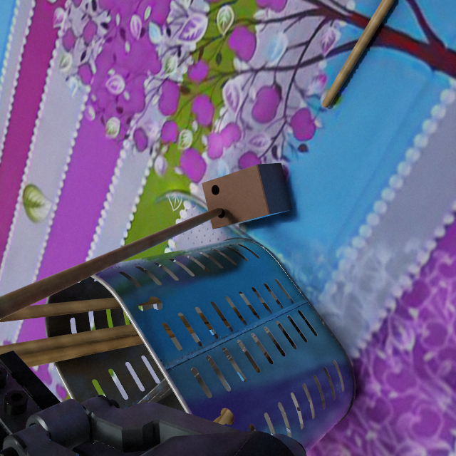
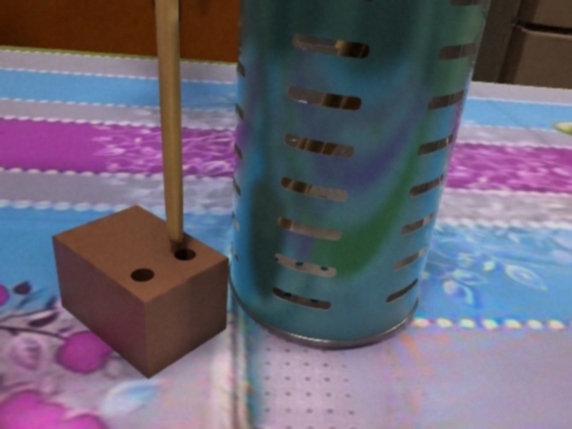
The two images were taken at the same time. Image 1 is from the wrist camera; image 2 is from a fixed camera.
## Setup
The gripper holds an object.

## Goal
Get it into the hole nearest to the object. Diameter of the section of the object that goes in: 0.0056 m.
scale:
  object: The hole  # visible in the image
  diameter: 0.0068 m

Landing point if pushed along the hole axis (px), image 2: (175, 253)
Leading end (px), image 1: (219, 210)
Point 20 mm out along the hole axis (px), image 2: (184, 197)
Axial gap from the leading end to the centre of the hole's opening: 3.7 mm
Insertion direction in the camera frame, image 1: [0.60, -0.13, 0.79]
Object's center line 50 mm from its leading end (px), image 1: (183, 227)
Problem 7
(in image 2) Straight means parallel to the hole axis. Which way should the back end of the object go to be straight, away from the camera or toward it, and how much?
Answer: Toward the camera, 13 degrees.
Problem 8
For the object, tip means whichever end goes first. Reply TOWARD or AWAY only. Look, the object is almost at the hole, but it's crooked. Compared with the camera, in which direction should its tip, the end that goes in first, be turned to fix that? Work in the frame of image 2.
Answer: AWAY
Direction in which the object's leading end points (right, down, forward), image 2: [-0.02, 0.96, 0.27]
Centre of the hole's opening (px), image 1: (221, 213)
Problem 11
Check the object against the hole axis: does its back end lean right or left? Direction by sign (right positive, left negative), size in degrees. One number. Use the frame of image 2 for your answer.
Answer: -1
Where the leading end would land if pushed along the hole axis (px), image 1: (223, 210)
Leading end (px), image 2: (175, 243)
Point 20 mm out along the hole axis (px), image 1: (201, 216)
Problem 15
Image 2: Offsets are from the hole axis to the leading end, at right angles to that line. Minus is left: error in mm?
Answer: -2.9 mm
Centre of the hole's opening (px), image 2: (185, 254)
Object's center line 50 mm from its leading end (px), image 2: (169, 76)
